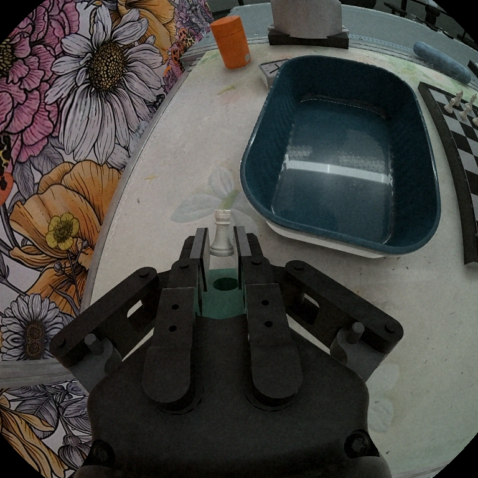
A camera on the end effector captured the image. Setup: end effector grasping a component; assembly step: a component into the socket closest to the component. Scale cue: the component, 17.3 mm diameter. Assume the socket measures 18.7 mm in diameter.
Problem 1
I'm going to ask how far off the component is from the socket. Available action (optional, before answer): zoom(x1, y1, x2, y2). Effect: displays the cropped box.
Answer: zoom(180, 180, 330, 330)
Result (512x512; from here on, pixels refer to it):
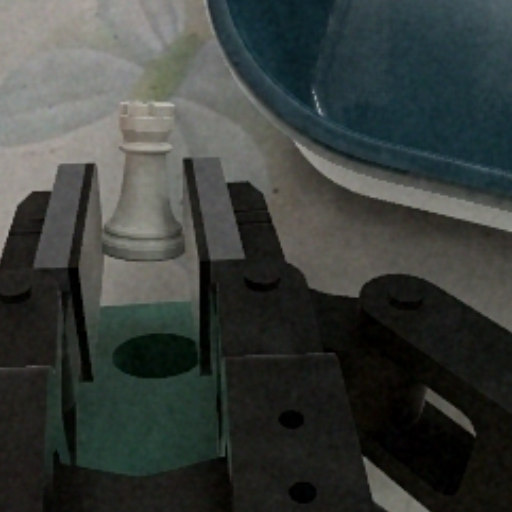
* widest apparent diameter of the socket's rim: 91 px
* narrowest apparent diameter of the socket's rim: 45 px
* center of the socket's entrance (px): [157, 354]
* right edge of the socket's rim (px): [202, 351]
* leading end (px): [142, 250]
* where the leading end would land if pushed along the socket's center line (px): [149, 349]
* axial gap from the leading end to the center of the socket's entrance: 22.2 mm

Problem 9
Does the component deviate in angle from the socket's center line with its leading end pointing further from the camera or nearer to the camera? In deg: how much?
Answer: 6 degrees nearer

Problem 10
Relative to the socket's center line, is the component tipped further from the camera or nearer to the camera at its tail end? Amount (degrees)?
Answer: 6 degrees further
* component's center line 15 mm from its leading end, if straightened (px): [138, 177]
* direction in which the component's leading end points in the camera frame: [-0.05, 0.98, 0.21]

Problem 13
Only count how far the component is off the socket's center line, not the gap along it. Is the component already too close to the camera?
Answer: No

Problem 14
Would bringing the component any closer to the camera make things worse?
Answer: No

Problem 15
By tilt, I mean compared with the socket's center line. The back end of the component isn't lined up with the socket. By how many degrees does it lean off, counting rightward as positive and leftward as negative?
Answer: +5°

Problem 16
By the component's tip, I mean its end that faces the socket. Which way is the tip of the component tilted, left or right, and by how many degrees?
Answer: Left, 5 degrees

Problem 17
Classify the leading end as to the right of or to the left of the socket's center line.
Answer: left

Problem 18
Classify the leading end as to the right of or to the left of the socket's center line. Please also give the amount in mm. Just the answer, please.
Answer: 1.7 mm left
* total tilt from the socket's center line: 7 degrees
